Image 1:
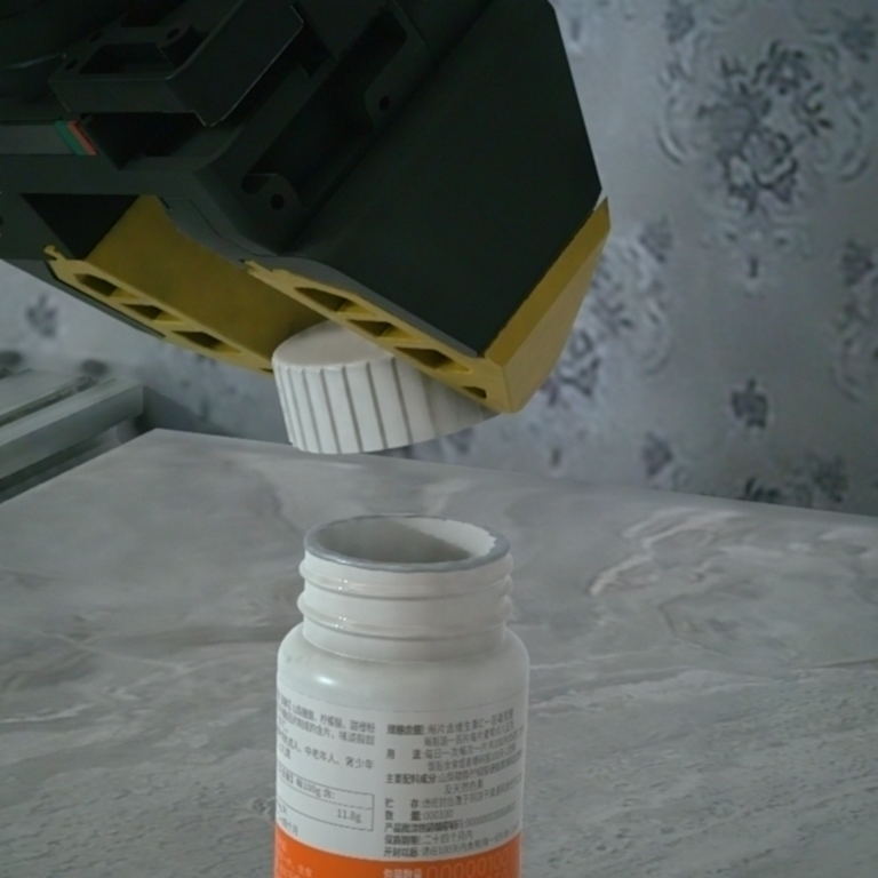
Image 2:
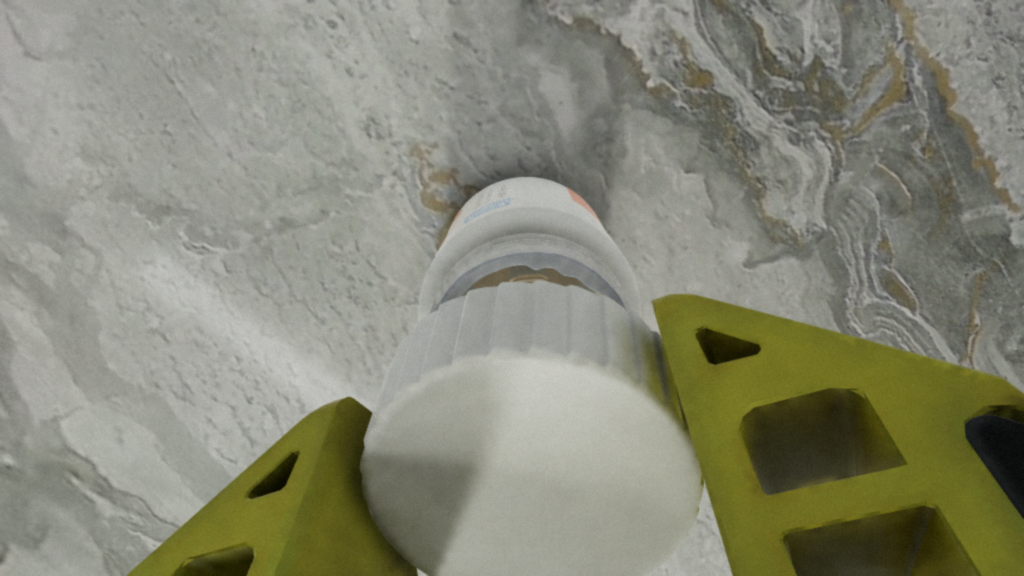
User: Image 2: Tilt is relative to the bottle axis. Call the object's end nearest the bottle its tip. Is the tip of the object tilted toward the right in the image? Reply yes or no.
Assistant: yes
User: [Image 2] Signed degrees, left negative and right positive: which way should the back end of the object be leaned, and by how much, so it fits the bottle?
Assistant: +4°
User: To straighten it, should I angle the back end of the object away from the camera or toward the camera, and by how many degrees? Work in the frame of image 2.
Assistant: Toward the camera, 14 degrees
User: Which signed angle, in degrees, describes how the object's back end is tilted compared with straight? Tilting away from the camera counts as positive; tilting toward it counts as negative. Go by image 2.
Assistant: +14°
